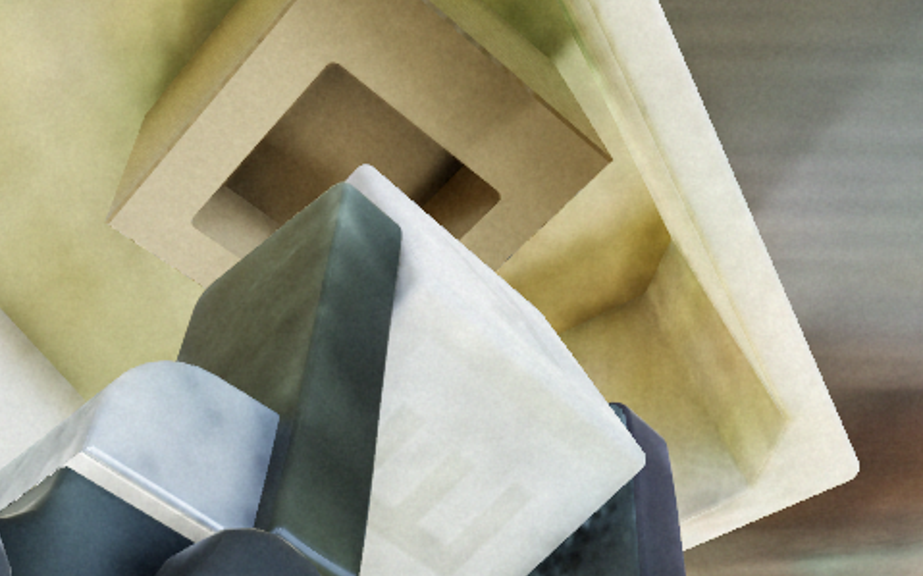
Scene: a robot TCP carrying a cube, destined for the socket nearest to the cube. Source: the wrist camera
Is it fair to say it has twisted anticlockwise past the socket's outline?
No
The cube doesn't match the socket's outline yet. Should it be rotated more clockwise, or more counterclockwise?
It should be rotated more counterclockwise.
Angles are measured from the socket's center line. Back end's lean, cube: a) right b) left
a
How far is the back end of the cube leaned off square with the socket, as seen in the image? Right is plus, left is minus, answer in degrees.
7.9°
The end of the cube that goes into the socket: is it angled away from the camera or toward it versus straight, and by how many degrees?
Away from the camera, 6.1°
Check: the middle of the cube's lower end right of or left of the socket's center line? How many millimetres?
1.6 mm right
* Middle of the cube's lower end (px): (367, 332)
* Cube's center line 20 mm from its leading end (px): (404, 429)
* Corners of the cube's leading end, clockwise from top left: (363, 157), (543, 313), (370, 483), (180, 351)
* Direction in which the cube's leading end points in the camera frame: [-0.18, -0.37, 0.91]
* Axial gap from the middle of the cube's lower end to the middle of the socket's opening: 30.5 mm
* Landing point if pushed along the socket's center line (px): (357, 207)
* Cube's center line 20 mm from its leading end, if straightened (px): (377, 450)
